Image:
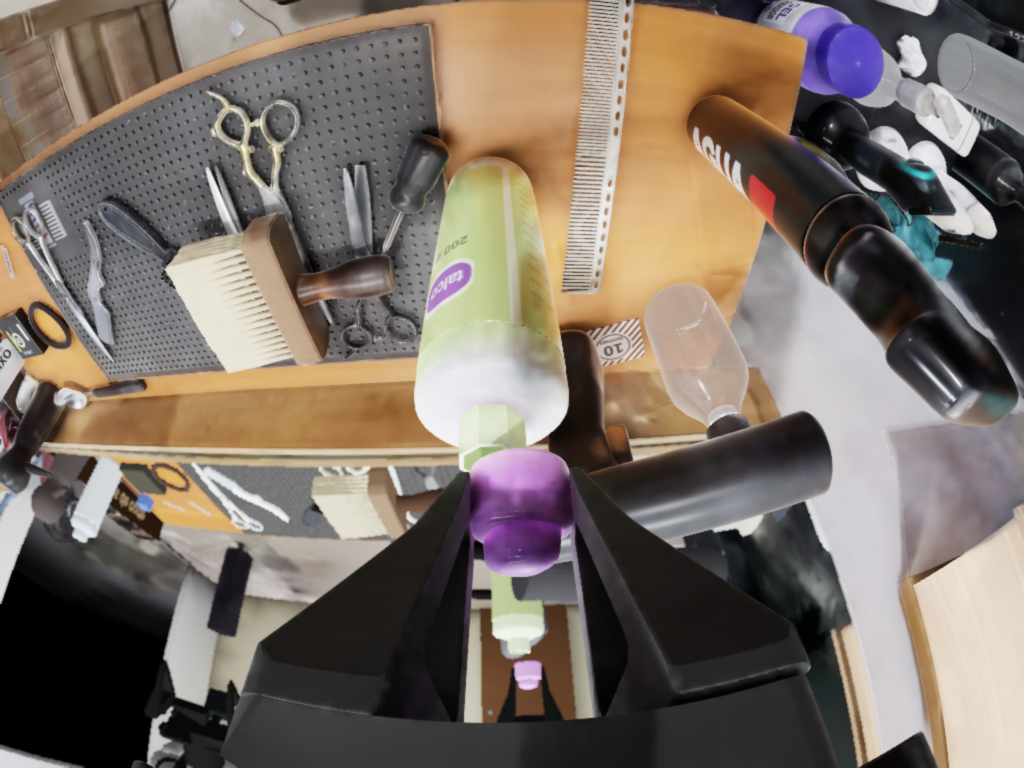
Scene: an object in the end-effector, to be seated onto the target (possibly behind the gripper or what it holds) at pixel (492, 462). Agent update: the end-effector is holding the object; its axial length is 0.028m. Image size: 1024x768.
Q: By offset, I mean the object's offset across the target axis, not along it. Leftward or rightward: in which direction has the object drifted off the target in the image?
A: Rightward

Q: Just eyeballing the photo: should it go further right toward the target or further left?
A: It should go further left.

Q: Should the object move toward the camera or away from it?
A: away

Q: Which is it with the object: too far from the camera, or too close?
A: Too close to the camera, 11.5 mm.

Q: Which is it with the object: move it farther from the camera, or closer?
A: Move it farther from the camera, 11.5 mm.
